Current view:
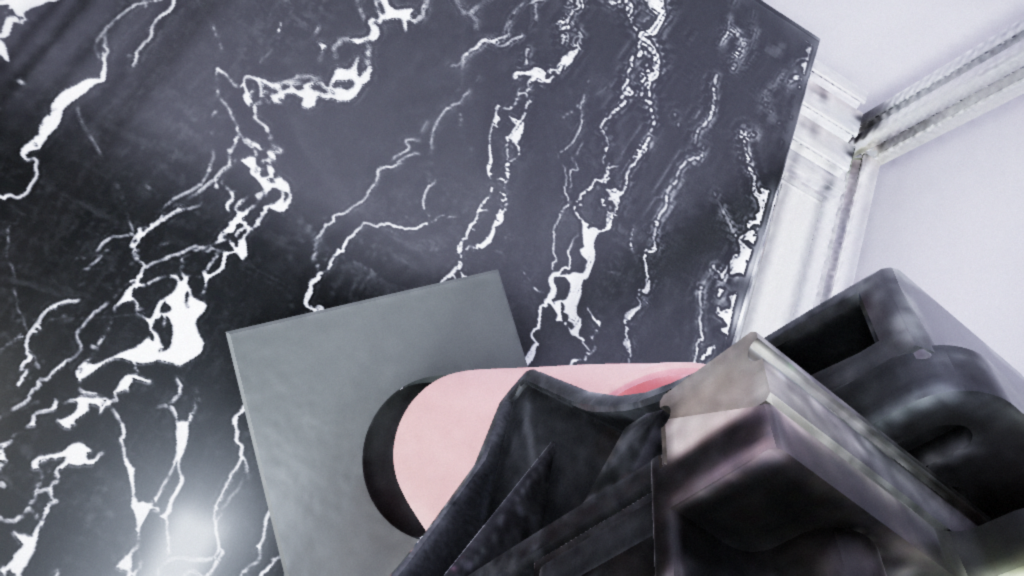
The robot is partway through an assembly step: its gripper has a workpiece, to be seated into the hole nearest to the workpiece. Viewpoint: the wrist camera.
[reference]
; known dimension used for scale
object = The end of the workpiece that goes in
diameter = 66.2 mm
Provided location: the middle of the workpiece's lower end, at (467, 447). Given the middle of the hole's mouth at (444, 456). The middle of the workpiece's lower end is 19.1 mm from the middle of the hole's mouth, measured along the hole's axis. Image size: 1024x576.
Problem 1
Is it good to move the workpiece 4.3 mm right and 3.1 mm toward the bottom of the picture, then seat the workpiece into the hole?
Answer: Not yet. That move goes the wrong way. Tilt the workpiece's back end 7° left and 13° toward the top of the picture, pivoting on its leading end. Shift the workpiece 4.3 mm left and 3.1 mm toward the bottom of the picture. Then slide it straight in.
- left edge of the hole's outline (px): (362, 455)
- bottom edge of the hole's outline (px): (442, 542)
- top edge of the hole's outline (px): (446, 375)
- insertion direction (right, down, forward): [-0.32, 0.24, 0.92]
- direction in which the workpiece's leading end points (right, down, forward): [-0.43, 0.01, 0.90]
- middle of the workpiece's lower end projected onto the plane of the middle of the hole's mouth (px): (455, 448)
